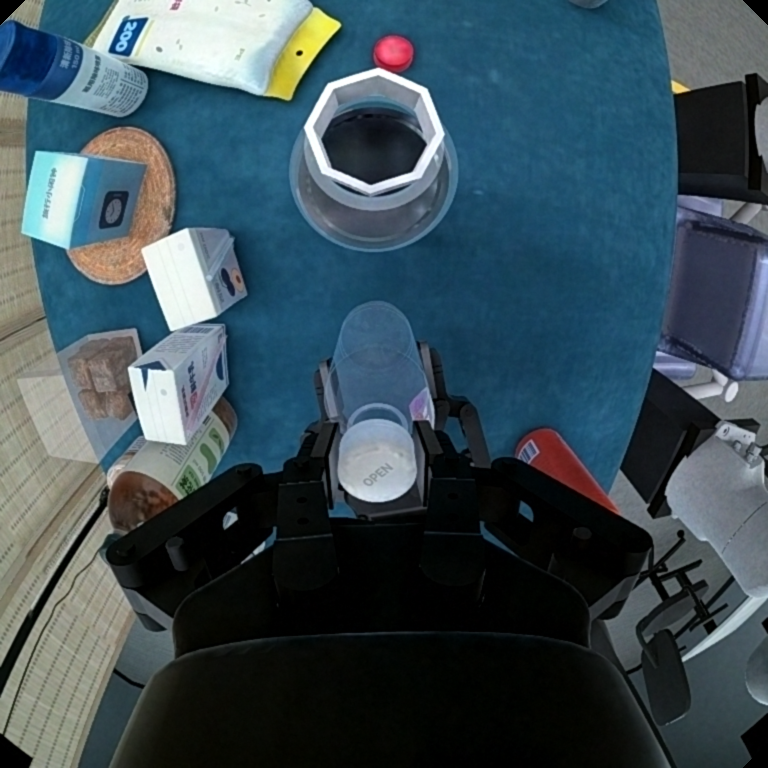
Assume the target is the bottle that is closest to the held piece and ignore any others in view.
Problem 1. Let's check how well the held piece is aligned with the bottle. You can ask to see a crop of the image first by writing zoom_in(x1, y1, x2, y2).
zoom_in(300, 340, 450, 490)
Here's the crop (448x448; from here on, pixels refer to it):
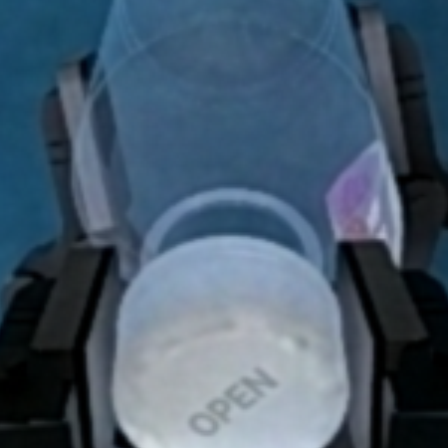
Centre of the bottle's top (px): (232, 273)
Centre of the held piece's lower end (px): (229, 330)
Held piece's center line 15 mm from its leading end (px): (230, 394)
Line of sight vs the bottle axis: 34°
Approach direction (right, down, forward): [-0.03, -0.44, 0.90]
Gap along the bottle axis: 19 mm
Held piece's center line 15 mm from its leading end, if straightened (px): (230, 395)
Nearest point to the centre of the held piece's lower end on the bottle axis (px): (234, 342)
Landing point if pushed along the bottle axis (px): (228, 261)
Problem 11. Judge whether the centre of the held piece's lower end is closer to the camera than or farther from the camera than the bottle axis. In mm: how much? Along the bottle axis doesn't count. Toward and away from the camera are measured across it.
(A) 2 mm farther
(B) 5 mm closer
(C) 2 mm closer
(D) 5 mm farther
C
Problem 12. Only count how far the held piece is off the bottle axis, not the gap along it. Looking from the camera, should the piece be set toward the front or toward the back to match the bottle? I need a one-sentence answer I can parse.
It should be set toward the back.
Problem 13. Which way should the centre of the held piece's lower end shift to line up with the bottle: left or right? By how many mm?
Right, 1 mm
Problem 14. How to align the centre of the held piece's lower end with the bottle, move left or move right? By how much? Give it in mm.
Right, 1 mm
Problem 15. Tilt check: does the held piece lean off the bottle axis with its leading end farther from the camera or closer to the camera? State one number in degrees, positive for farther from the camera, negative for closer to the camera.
1
